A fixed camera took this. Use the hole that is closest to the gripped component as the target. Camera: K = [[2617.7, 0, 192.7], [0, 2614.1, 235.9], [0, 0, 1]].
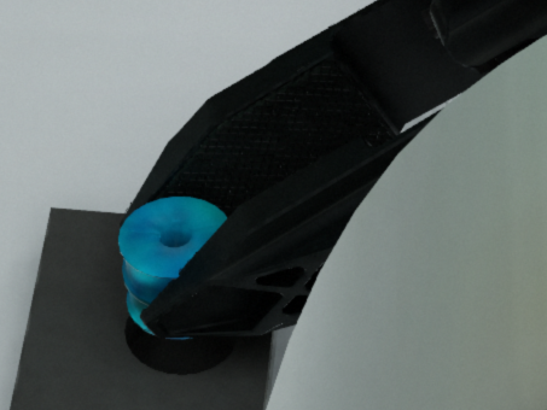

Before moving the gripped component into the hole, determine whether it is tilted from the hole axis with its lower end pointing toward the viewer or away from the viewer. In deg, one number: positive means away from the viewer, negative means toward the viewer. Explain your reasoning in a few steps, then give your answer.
Lower end at [182, 298]
10 mm back along its center line: [177, 260]
If it were straight, that would be at [182, 262]
The difference has a component of 2.0 px away from the viewer
At about 4.08 px/mm, that's 2.0 / 4.08 = 0.5 mm
Its top leans asin(0.5 / 10) = 3° that way, so its lower end points toward the viewer
So: -3
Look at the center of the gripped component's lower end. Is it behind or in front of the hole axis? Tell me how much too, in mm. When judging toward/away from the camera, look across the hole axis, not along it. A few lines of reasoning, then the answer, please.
Lower end at [182, 298], hole at [181, 330]
Gap along the axis ≈ 9.2 mm
Pushed straight in, it lands at [182, 331]
Its miss has a component of 0.4 px toward the viewer
Scale that way ≈ 4.06 px/mm
Offset = 0.4 / 4.06 = 0.1 mm
So: 0.1 mm in front
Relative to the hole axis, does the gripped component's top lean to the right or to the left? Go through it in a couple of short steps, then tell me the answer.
Lower end at [182, 298]
10 mm back along its center line: [177, 260]
If it were straight, that would be at [182, 262]
The difference has a component of 4.2 px to the left
At about 5.51 px/mm, that's 4.2 / 5.51 = 0.8 mm
Its top leans asin(0.8 / 10) = 5° that way, so its lower end points to the right
So: Left
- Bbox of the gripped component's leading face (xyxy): [126, 259, 238, 339]
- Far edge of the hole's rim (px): [181, 288]
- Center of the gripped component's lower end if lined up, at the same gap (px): [181, 298]
